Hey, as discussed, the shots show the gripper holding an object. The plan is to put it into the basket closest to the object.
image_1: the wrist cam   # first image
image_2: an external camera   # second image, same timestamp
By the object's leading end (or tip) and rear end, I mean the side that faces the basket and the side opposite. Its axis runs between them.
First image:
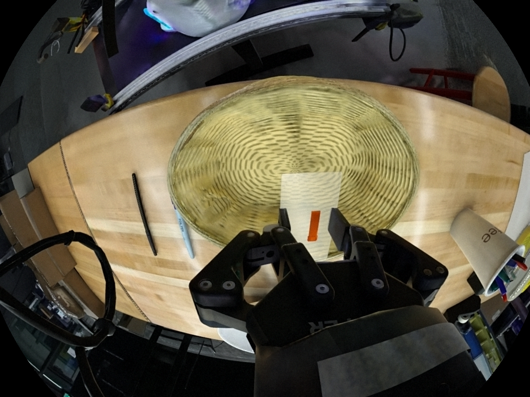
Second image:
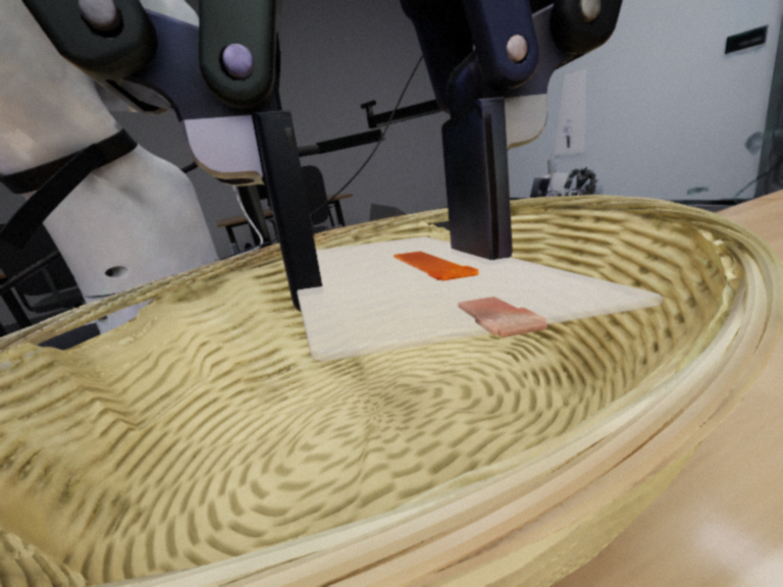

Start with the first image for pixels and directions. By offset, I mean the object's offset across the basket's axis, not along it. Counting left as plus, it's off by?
-5.2 mm
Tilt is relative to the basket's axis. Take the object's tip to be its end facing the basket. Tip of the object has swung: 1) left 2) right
1
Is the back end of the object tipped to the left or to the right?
right
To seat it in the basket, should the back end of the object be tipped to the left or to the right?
left
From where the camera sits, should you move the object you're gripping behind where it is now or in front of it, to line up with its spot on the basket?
In front
